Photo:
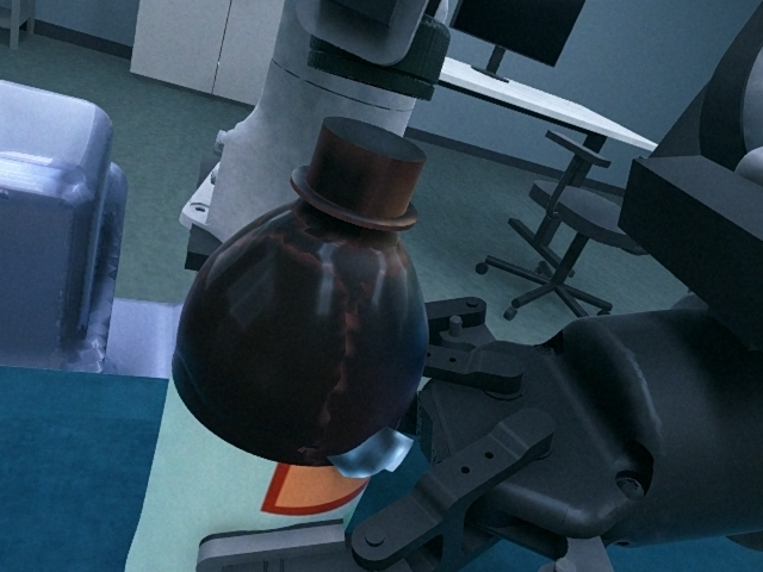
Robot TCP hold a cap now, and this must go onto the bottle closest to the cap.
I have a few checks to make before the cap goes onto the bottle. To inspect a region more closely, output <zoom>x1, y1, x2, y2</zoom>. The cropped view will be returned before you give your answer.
<zoom>280, 0, 550, 270</zoom>
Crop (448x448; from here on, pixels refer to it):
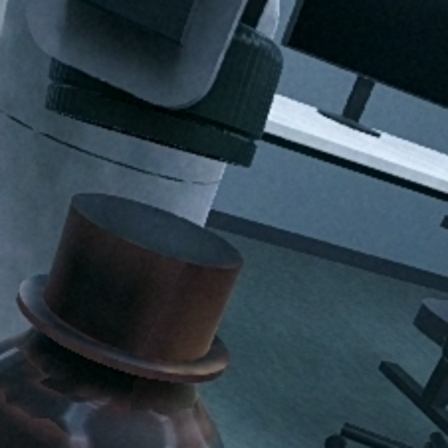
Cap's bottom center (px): (147, 139)
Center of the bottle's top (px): (159, 228)
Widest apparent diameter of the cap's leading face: 214 px
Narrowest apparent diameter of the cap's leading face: 5 px
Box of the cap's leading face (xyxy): [44, 108, 249, 168]
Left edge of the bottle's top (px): (71, 196)
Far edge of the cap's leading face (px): (150, 142)
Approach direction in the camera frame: [-0.34, 0.83, 0.45]
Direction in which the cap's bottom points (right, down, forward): [-0.26, 0.92, 0.30]
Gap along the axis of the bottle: 10.4 mm
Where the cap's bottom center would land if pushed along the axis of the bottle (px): (123, 212)
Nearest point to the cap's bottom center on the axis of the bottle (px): (184, 155)
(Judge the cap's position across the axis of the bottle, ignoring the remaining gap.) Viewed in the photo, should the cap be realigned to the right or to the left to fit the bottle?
Right
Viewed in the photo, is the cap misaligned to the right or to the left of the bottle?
Left
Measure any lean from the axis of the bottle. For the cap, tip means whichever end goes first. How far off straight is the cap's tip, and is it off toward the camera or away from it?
10°, toward the camera
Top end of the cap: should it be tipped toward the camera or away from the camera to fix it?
toward
